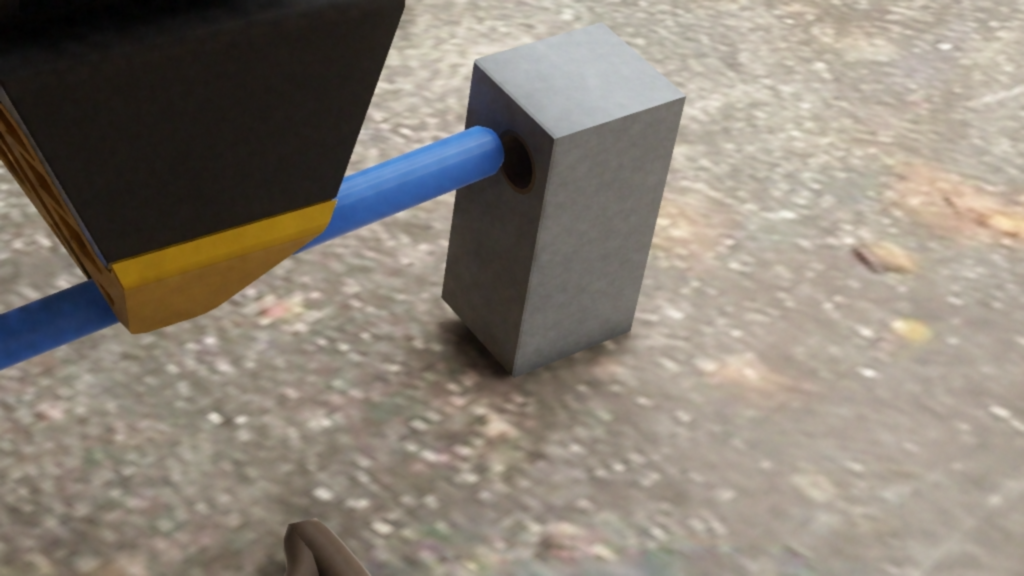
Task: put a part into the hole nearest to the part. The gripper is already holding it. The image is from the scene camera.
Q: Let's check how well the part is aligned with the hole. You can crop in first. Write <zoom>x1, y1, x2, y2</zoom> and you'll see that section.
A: <zoom>360, 30, 580, 250</zoom>
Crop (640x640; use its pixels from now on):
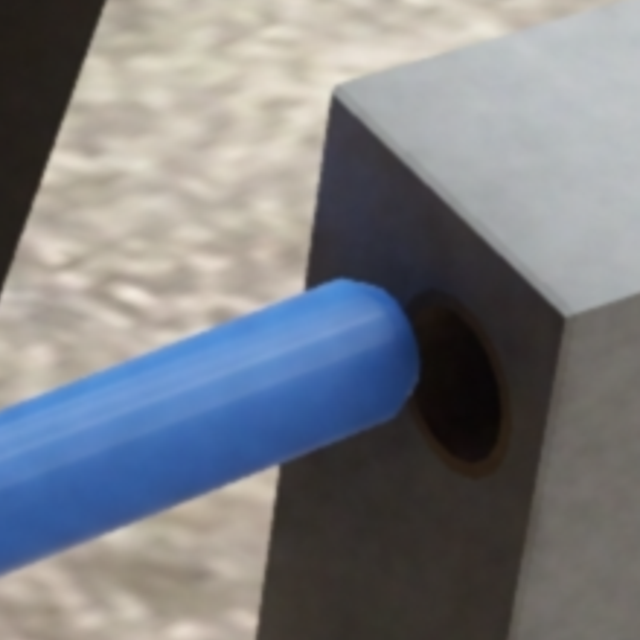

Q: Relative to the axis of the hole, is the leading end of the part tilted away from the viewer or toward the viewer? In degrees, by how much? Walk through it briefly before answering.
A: Leading end at (387, 339)
20 mm back along its center line: (108, 450)
If it were straight, that would be at (108, 429)
The difference has a component of 7.4 px away from the viewer
At about 7.79 px/mm, that's 7.4 / 7.79 = 0.9 mm
Its tail end leans asin(0.9 / 20) = 3° that way, so its leading end points toward the viewer
Final answer: toward, 3°

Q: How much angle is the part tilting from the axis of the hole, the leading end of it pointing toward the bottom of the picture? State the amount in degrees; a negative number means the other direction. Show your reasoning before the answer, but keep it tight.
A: Leading end at (387, 339)
20 mm back along its center line: (108, 450)
If it were straight, that would be at (108, 429)
The difference has a component of 19.9 px toward the bottom of the picture
At about 17.0 px/mm, that's 19.9 / 17.0 = 1.2 mm
Its tail end leans asin(1.2 / 20) = 3° that way, so its leading end points toward the top of the picture
Final answer: -3

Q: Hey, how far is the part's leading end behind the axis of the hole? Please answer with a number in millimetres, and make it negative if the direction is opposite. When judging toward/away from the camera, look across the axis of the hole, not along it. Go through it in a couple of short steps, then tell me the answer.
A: Leading end at (387, 339), hole at (453, 384)
Gap along the axis ≈ 2.4 mm
Pushed straight in, it lands at (419, 329)
Its miss has a component of 15.8 px away from the viewer
Scale that way ≈ 8.46 px/mm
Offset = 15.8 / 8.46 = 1.9 mm
Final answer: 1.9

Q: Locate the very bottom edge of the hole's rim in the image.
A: (478, 462)

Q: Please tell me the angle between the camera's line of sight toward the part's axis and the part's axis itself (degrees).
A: 62°

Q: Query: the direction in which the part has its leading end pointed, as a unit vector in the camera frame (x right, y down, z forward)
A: [0.82, -0.36, 0.45]

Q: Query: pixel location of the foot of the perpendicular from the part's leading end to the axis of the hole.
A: (421, 395)

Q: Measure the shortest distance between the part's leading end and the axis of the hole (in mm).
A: 4.3 mm
